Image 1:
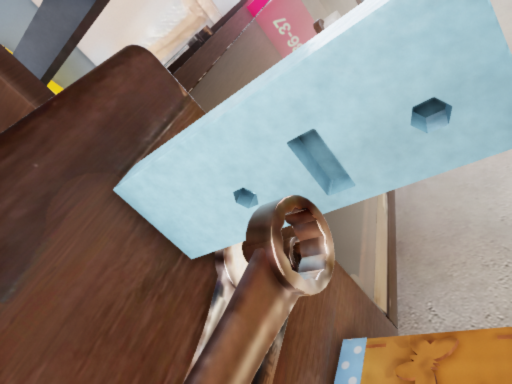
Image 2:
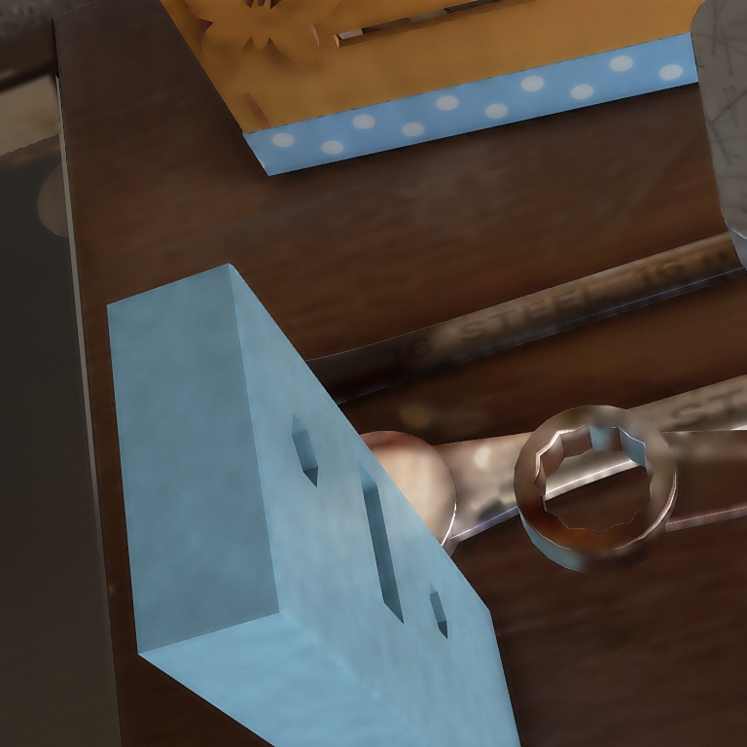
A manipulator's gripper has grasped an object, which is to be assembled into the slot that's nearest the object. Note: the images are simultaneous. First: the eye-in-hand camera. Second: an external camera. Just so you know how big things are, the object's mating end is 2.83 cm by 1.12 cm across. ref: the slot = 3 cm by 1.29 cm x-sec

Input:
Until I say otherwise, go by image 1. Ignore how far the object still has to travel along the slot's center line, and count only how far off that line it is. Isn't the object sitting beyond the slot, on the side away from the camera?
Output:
Yes

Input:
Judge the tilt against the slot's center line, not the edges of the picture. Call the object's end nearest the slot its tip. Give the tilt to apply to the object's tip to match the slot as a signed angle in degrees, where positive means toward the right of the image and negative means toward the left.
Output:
-10.1°

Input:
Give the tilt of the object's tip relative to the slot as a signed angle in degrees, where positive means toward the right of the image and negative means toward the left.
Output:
+10.1°

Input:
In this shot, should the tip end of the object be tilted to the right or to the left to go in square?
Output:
It should be tilted to the left.

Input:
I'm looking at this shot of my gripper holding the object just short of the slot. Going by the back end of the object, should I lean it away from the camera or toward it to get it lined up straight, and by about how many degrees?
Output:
Away from the camera, 2.4°
